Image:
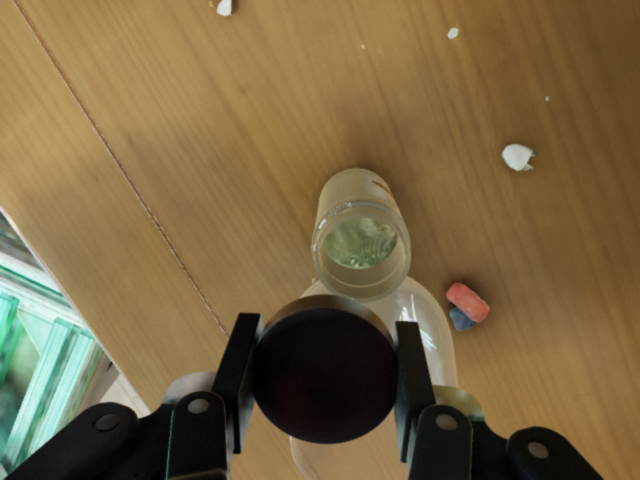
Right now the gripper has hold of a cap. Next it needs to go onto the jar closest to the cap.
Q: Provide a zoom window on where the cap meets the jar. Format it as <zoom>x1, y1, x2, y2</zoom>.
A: <zoom>150, 120, 510, 480</zoom>
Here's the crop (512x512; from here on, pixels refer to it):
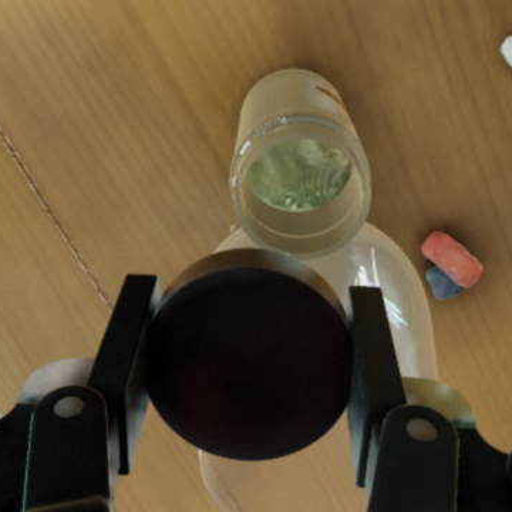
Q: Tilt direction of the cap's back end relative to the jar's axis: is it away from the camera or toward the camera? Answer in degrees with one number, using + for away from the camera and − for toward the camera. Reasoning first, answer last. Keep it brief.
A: Leading end at (250, 340)
10 mm back along its center line: (248, 364)
If it were straight, that would be at (248, 368)
The difference has a component of 4.1 px toward the camera
At about 4.07 px/mm, that's 4.1 / 4.07 = 1.0 mm
Its back end leans asin(1.0 / 10) = 6° that way, so its leading end points away from the camera
So: -6
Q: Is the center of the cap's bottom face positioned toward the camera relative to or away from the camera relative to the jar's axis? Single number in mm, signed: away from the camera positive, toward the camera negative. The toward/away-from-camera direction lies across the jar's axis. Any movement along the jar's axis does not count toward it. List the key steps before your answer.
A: Leading end at (250, 340), jar at (301, 198)
Gap along the axis ≈ 45.2 mm
Pushed straight on, it lands at (255, 249)
Its miss has a component of 50.3 px away from the camera
Scale that way ≈ 3.23 px/mm
Offset = 50.3 / 3.23 = 15.6 mm
So: 15.6
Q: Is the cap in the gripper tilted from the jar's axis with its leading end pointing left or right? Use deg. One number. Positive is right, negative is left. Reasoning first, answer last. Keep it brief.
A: Leading end at (250, 340)
10 mm back along its center line: (248, 364)
If it were straight, that would be at (248, 368)
The difference has a component of 0.1 px left
At about 4.82 px/mm, that's 0.1 / 4.82 = 0.0 mm
Its back end leans asin(0.0 / 10) = 0° that way
So: 0
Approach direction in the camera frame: [0.04, -0.33, 0.94]
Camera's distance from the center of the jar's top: 18.1 cm
